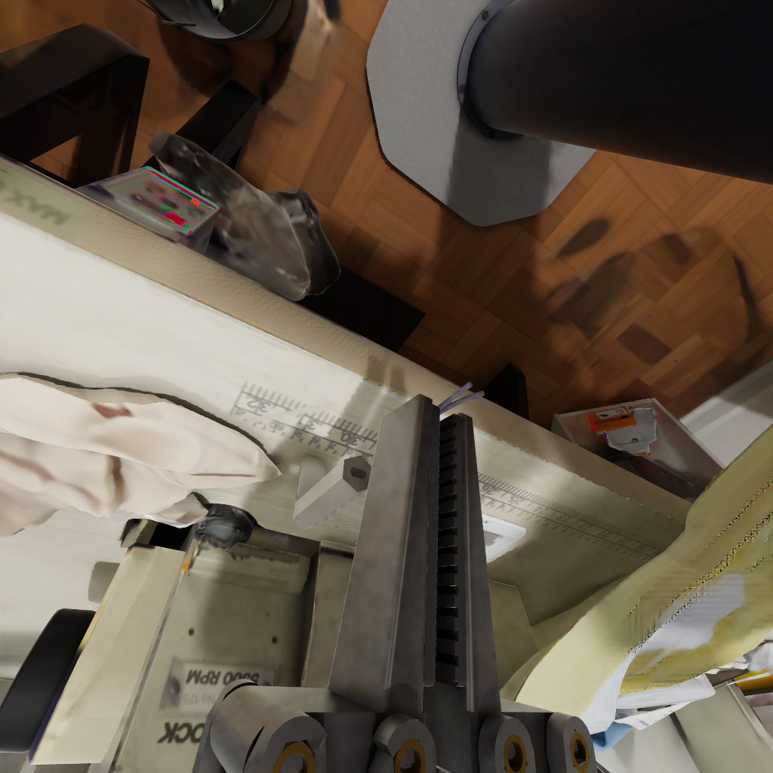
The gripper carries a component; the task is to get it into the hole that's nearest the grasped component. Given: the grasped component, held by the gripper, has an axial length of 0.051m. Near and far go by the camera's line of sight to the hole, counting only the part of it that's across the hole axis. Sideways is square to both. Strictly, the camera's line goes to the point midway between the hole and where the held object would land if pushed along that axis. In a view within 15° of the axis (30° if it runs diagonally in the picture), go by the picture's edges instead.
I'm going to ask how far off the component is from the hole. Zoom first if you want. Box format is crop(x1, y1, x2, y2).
crop(310, 430, 410, 530)
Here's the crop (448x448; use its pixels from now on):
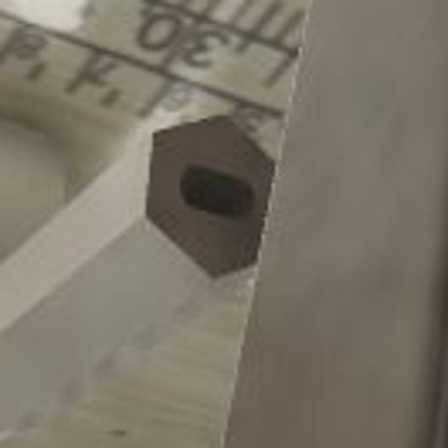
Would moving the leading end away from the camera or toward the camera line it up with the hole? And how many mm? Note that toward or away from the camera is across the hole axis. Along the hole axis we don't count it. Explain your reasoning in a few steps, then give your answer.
Leading end at (290, 140), hole at (218, 193)
Gap along the axis ≈ 14.7 mm
Pushed straight in, it lands at (203, 209)
Its miss has a component of 21.9 px toward the camera
Scale that way ≈ 9.47 px/mm
Offset = 21.9 / 9.47 = 2.3 mm
Final answer: Away, 2.3 mm
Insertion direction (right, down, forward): [-0.53, 0.54, 0.65]
